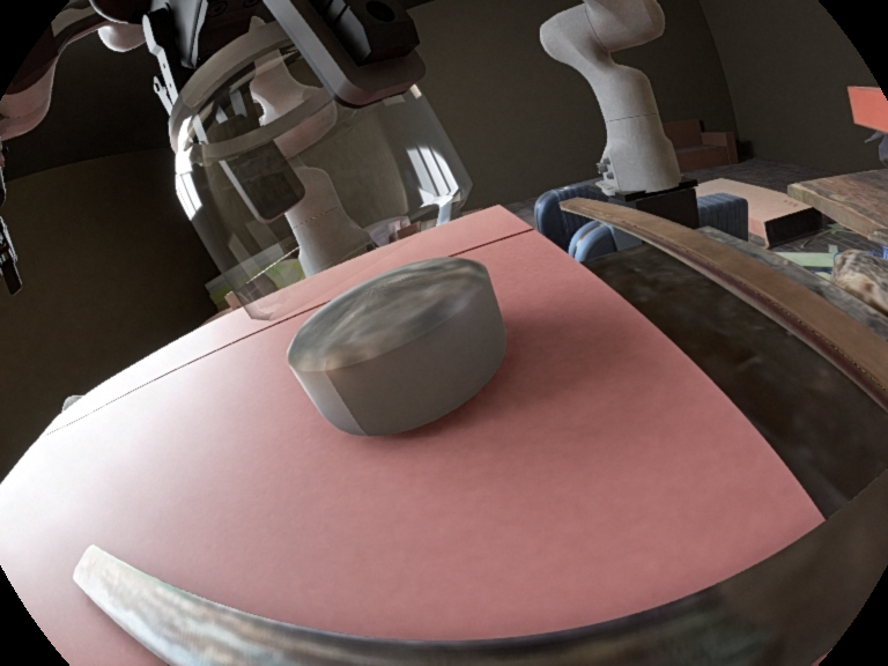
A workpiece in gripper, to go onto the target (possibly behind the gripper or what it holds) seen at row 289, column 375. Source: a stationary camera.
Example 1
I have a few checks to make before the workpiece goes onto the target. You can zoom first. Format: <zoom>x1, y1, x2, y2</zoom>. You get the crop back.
<zoom>250, 50, 610, 410</zoom>
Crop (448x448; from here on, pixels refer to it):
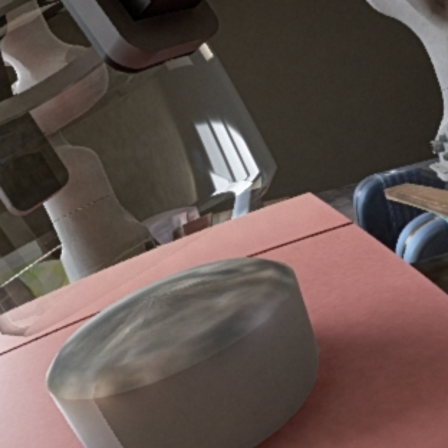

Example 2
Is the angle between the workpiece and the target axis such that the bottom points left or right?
right

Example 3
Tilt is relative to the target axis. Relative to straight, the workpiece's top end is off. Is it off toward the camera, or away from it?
away

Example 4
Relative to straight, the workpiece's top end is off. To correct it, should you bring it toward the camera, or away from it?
toward

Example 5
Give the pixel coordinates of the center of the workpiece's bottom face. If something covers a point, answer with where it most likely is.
[141, 254]

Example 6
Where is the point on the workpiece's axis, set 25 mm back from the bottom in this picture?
[90, 166]

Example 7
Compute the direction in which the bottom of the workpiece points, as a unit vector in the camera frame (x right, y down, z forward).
[0.46, 0.80, 0.39]

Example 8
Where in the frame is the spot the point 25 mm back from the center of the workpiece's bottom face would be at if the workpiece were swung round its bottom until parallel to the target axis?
[101, 160]

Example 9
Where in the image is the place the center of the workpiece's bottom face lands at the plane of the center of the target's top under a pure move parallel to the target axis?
[160, 297]
